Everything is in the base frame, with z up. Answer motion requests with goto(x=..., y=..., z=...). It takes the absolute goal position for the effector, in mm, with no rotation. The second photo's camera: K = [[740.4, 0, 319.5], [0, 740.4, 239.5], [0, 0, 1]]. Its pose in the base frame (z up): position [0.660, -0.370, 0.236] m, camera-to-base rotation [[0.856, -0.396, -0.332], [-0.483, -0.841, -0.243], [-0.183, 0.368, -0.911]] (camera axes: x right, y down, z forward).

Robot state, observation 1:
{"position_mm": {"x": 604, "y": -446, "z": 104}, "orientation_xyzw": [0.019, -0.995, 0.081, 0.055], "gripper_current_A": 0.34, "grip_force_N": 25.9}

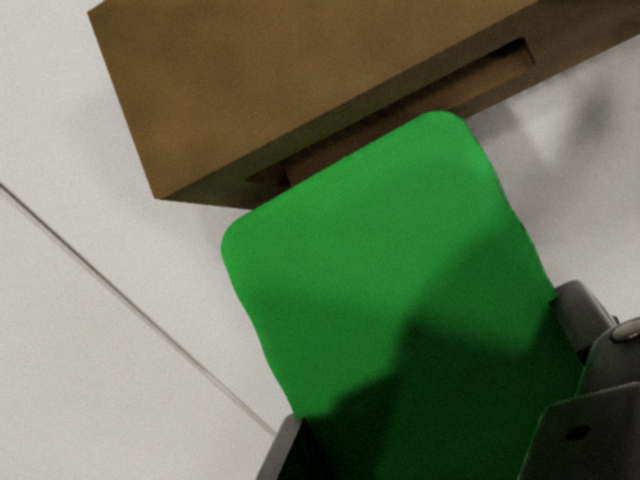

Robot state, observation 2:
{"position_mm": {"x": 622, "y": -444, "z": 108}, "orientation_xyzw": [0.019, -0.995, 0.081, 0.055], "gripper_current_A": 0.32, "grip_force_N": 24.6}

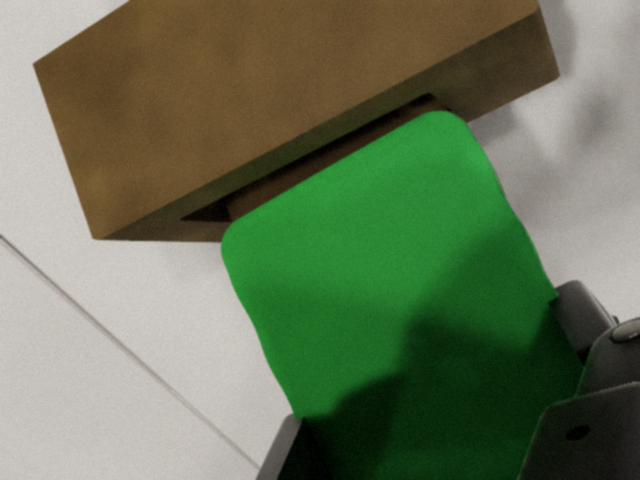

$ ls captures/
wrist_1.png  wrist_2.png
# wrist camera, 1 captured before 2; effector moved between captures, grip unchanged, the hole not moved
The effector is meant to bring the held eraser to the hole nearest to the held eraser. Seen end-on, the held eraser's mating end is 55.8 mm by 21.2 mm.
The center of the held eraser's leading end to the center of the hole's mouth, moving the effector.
goto(x=620, y=-440, z=110)

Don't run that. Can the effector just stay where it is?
goto(x=622, y=-444, z=108)
